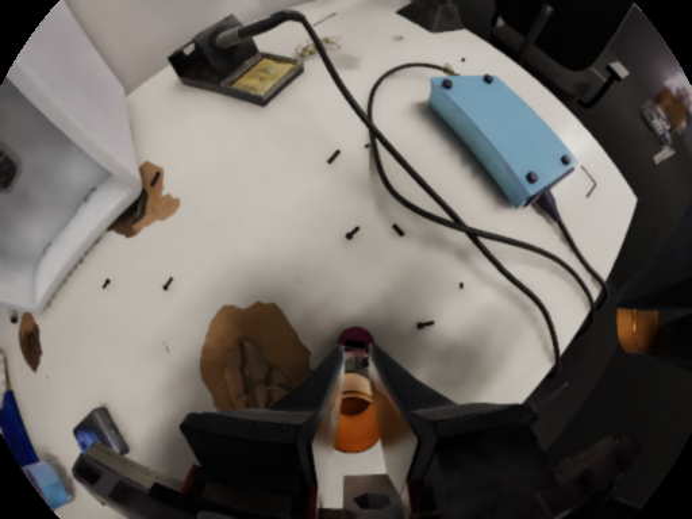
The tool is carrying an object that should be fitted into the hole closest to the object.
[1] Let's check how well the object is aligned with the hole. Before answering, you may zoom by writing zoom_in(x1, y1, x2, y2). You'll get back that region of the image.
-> zoom_in(300, 290, 440, 430)
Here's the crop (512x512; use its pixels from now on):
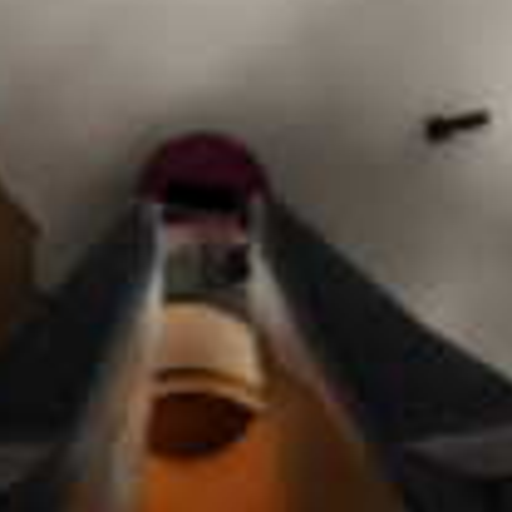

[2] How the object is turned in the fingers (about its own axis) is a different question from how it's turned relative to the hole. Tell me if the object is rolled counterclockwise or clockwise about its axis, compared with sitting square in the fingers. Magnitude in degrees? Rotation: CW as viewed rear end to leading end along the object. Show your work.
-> Across its leading end, its midline runs from (157, 241) to (232, 227)
Square in the fingers, that would run from (157, 235) to (233, 233)
So it's rolled about 9° counterclockwise
Answer: counterclockwise, 9°

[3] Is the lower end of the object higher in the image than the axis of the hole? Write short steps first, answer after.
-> Leading end at (195, 234), hole at (203, 200)
Gap along the axis ≈ 1.7 mm
Pushed straight in, it lands at (194, 233)
Its miss has a component of 32.9 px down in the image
Scale that way ≈ 6.08 px/mm
Offset = 32.9 / 6.08 = 5.4 mm
Answer: no

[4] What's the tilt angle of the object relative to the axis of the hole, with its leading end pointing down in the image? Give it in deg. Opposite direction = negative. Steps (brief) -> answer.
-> Leading end at (195, 234)
30 mm back along its center line: (203, 261)
If it were straight, that would be at (201, 257)
The difference has a component of 4.2 px down in the image
At about 7.51 px/mm, that's 4.2 / 7.51 = 0.6 mm
Its rear end leans asin(0.6 / 30) = 1° that way, so its leading end points up in the image
Answer: -1

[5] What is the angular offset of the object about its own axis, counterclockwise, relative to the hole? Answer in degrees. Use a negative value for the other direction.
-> 18

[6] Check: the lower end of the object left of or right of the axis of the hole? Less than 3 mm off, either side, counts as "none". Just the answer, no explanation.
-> none

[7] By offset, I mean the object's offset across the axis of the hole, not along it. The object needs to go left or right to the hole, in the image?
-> Right
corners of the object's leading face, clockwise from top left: (155, 227), (230, 214), (234, 241), (160, 254)
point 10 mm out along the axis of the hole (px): (205, 204)
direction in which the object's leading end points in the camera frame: [-0.01, 0.24, 0.97]
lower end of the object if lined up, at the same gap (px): (204, 201)
